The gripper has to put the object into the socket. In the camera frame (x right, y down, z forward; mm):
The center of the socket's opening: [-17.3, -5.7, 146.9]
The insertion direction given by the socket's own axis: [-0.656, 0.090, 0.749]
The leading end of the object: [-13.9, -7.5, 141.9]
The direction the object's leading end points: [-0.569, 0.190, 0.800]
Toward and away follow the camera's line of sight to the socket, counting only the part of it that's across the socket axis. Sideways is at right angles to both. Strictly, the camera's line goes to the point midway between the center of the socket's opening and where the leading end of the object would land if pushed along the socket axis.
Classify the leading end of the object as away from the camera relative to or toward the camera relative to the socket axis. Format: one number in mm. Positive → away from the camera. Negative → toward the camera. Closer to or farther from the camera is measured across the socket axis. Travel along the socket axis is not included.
-0.5

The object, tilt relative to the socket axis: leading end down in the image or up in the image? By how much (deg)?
7° down

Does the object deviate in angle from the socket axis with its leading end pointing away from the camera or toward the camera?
away

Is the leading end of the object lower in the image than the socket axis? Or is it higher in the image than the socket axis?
higher
